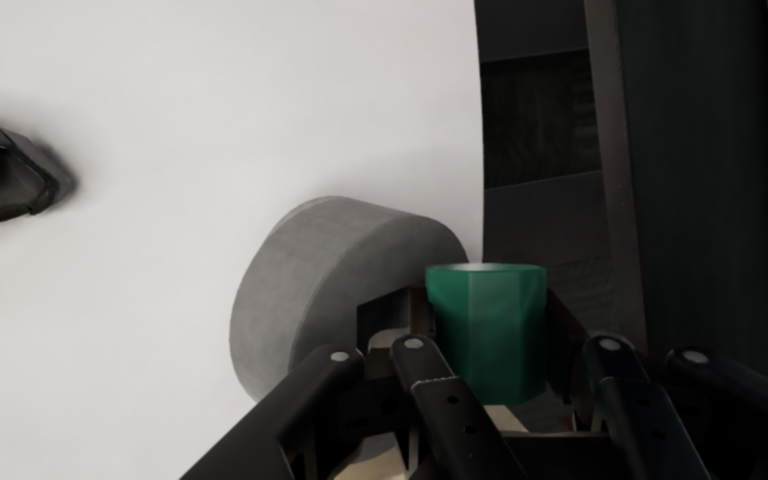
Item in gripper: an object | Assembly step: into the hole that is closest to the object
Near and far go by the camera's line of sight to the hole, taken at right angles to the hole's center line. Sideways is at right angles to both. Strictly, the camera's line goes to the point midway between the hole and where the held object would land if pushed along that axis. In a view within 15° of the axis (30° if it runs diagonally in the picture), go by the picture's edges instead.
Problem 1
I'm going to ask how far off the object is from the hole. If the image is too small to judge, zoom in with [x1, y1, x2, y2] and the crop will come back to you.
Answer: [230, 110, 600, 480]
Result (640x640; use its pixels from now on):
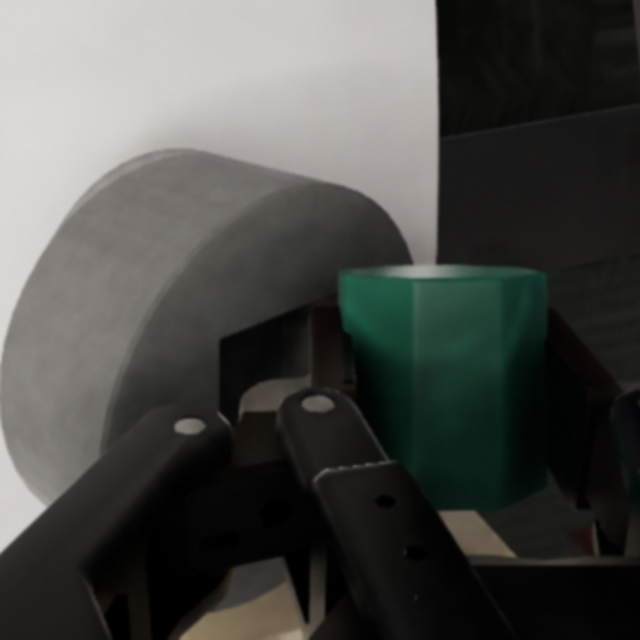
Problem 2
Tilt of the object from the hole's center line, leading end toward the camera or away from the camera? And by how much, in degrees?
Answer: 6° away
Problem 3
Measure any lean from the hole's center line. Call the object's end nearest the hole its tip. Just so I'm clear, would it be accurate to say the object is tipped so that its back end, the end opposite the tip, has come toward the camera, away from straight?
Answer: Yes
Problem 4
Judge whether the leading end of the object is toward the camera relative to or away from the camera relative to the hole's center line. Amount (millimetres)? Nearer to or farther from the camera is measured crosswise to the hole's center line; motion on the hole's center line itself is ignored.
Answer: 4.3 mm away
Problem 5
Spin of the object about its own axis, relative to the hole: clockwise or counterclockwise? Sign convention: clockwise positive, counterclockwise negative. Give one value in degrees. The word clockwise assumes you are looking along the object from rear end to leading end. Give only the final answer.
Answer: 12
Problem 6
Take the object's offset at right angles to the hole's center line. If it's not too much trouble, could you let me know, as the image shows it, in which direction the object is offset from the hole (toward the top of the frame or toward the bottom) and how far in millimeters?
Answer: Toward the top of the frame, 13.5 mm
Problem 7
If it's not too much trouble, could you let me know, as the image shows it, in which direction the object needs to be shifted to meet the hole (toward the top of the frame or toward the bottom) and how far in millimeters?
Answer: Toward the bottom of the frame, 13.5 mm
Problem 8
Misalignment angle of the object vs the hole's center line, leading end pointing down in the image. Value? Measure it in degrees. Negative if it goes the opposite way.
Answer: 11
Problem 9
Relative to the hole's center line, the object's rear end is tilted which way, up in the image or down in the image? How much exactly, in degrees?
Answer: 11° up
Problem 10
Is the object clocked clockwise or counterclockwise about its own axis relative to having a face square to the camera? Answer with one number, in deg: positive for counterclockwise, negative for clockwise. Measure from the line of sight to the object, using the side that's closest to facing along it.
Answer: 12
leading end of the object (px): (362, 363)
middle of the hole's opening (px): (289, 401)
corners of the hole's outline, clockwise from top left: (217, 337), (354, 285), (347, 451), (219, 526)
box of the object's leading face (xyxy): [331, 265, 390, 468]
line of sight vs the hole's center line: 53°
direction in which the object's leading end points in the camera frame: [-0.69, 0.01, 0.72]
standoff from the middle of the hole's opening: 9.7 mm
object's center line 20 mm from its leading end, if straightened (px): (443, 398)
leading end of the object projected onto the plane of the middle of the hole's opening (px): (327, 348)
